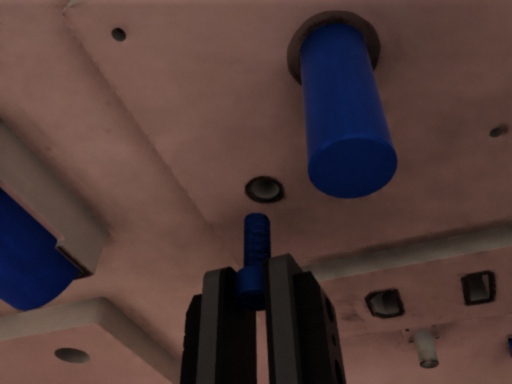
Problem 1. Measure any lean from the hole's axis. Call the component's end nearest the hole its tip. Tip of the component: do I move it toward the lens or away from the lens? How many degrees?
Away from the lens, 3°
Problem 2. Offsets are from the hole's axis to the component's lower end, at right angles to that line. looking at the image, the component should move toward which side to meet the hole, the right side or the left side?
the right side
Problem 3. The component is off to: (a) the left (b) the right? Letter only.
a
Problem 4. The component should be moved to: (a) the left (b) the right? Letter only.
b
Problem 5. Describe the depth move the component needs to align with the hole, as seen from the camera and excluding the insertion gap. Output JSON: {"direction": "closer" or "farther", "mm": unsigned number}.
{"direction": "closer", "mm": 6.8}
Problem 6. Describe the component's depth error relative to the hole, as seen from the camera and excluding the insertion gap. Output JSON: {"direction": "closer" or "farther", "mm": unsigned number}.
{"direction": "farther", "mm": 6.8}
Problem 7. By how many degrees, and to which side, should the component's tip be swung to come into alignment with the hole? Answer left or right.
2 degrees, right
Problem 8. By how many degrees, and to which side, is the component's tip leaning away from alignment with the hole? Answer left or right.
2 degrees, left
